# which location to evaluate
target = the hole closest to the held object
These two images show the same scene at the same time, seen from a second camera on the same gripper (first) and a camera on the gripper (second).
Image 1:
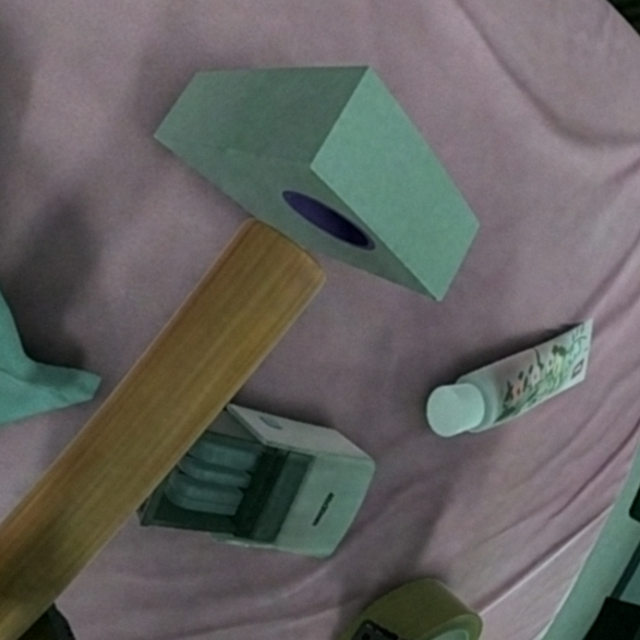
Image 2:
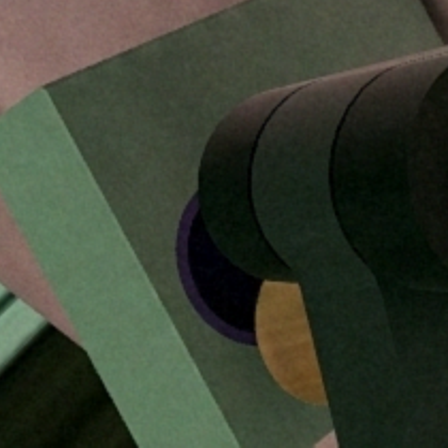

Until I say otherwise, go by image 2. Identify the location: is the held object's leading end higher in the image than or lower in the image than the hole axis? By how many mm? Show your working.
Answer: Leading end at (314,325), hole at (258,255)
Gap along the axis ≈ 14.7 mm
Pushed straight in, it lands at (268,340)
Its miss has a component of 83.5 px down in the image
Scale that way ≈ 5.6 px/mm
Offset = 83.5 / 5.6 = 14.9 mm
=> lower, 14.9 mm
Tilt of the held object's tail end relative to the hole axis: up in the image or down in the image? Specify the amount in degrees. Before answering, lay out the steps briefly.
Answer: Leading end at (314,325)
10 mm back along its center line: (353,315)
If it were straight, that would be at (348,313)
The difference has a component of 3.8 px down in the image
At about 6.09 px/mm, that's 3.8 / 6.09 = 0.6 mm
Its tail end leans asin(0.6 / 10) = 3° that way, so its leading end points up in the image
=> down, 3°
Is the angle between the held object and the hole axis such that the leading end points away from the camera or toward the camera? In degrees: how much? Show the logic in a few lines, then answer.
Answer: Leading end at (314,325)
10 mm back along its center line: (353,315)
If it were straight, that would be at (348,313)
The difference has a component of 3.8 px away from the camera
At about 4.94 px/mm, that's 3.8 / 4.94 = 0.8 mm
Its tail end leans asin(0.8 / 10) = 5° that way, so its leading end points toward the camera
=> toward, 5°
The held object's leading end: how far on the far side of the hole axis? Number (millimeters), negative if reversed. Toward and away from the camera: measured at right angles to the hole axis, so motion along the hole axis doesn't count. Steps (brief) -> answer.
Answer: Image 2: leading end at (314,325), hole at (258,255)
Image 1: leading end at (289,246), hole at (328,221)
Let g be the gap along the axis, d the offset away from image 2's camera, and s the offset downward in image 2
s ≈ 14.9 mm
In image 2 it looks 4.4 mm out along the axis: 0.56 g + 0.83 d - 0.04 s = 4.4
In image 1 it looks 11.1 mm out along the axis: 0.98 g + 0.13 d - 0.18 s = 11.1
Solving: g = 14.6 mm, d = -3.8 mm
=> -3.8
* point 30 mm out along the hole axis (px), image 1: (275,307)
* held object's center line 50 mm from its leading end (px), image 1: (174,391)
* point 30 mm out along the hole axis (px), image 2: (354,215)
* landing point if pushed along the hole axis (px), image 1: (316,200)
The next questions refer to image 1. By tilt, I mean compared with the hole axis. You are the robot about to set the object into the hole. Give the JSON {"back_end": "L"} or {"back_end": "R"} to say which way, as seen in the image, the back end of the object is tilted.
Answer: {"back_end": "L"}
